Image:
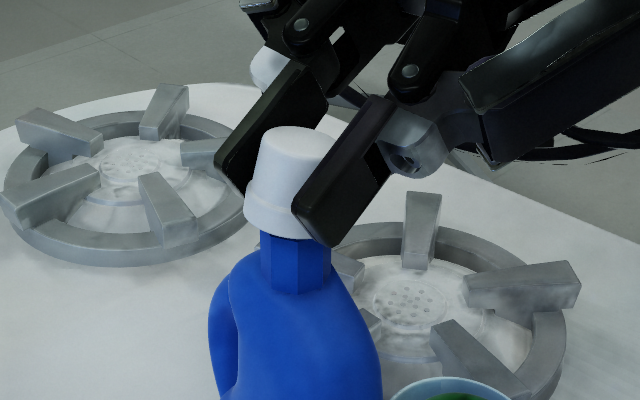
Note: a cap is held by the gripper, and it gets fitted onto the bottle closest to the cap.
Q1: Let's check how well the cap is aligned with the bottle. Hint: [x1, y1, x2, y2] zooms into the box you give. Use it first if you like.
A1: [190, 100, 390, 300]
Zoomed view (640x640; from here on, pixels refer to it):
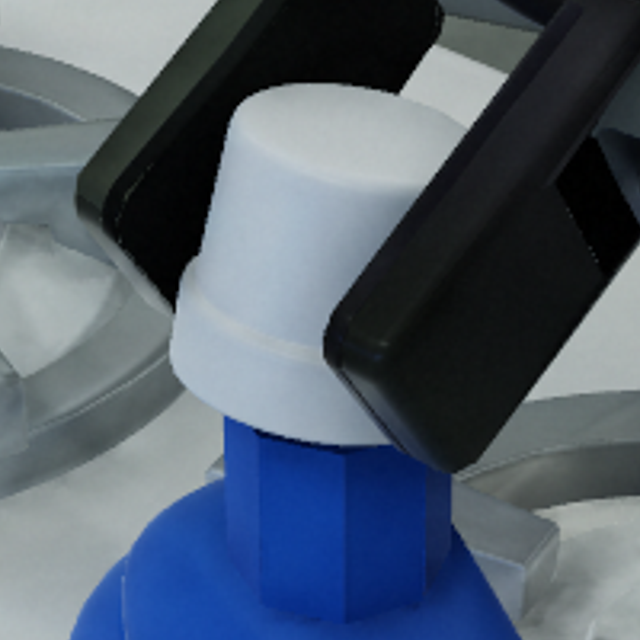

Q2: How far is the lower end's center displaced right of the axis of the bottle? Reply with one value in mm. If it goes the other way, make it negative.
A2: -2.0

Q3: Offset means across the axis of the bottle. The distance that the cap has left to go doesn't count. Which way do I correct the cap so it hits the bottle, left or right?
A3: right

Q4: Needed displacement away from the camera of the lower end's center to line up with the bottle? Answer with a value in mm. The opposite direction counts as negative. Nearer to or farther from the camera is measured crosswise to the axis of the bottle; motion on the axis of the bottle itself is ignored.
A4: 4.3

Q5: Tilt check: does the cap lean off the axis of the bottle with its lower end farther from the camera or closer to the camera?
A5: closer

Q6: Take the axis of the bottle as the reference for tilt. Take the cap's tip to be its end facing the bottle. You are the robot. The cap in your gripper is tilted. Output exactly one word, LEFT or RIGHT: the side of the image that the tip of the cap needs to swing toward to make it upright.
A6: RIGHT
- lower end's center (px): [316, 375]
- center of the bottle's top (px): [339, 385]
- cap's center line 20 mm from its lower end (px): [355, 162]
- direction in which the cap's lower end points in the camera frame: [-0.18, 0.89, 0.42]
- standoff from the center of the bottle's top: 4.1 mm
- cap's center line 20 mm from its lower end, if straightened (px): [314, 176]
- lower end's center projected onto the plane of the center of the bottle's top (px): [316, 414]
